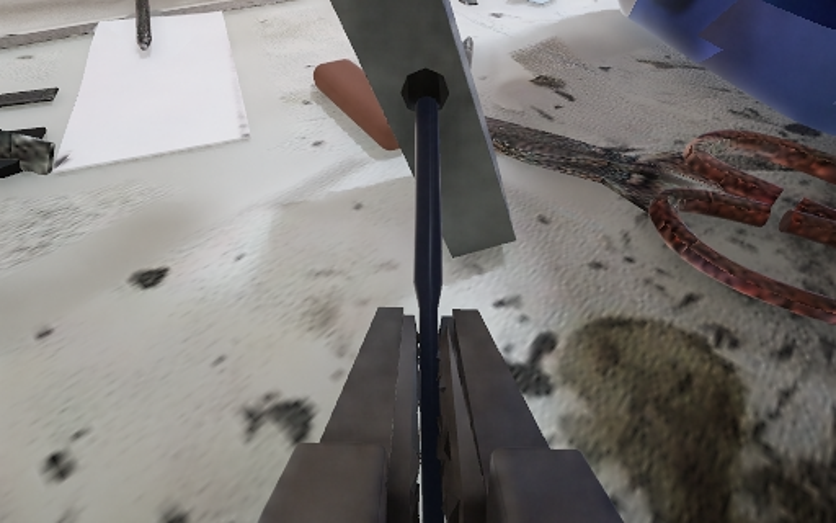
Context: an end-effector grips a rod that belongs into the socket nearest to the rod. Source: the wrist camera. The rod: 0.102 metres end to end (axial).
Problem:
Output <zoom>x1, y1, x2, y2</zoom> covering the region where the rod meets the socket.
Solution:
<zoom>350, 10, 520, 180</zoom>
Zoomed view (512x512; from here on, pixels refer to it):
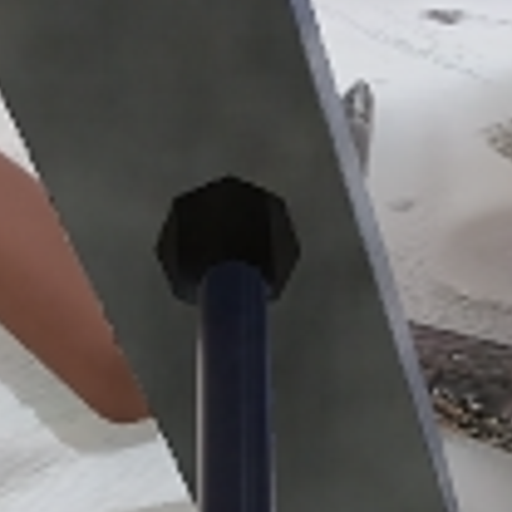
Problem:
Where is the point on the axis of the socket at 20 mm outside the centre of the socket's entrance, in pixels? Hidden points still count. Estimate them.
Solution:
(233, 379)
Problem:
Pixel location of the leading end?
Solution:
(233, 288)
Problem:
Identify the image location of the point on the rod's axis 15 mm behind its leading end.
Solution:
(235, 430)
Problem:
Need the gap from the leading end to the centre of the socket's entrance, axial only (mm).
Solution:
6
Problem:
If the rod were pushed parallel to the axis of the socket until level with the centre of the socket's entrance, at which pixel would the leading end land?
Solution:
(231, 256)
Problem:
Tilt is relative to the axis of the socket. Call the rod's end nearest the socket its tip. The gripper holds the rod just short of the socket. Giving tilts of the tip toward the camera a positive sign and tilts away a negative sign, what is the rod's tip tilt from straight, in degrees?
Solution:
+13.1°
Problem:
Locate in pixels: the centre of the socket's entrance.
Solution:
(227, 249)
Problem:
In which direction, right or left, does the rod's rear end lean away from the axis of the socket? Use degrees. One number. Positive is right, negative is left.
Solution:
-1.1
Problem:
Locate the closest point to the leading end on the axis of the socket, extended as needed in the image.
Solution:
(229, 281)
